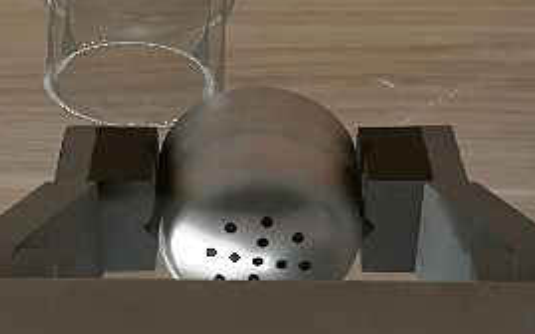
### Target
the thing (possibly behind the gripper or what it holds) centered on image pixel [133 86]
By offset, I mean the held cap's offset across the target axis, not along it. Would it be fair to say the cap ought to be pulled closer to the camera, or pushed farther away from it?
pulled
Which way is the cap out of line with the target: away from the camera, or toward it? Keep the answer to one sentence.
It is out of line away from the camera.
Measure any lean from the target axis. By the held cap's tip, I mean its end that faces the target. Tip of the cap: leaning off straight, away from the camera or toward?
Away
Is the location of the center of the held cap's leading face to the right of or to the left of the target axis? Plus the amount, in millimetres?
20.9 mm right
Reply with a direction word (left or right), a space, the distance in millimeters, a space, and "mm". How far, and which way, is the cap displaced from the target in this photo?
right 20.9 mm
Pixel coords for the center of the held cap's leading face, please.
(257, 171)
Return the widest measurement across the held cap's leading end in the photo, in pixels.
200
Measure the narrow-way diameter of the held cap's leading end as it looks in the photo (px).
161
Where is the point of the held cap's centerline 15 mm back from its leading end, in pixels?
(257, 229)
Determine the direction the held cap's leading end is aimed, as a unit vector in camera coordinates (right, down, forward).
[0.06, -0.55, 0.83]
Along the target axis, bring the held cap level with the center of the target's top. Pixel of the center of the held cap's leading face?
(257, 102)
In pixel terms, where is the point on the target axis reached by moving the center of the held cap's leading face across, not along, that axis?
(128, 155)
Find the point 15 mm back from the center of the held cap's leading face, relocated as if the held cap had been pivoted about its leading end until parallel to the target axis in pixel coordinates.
(257, 256)
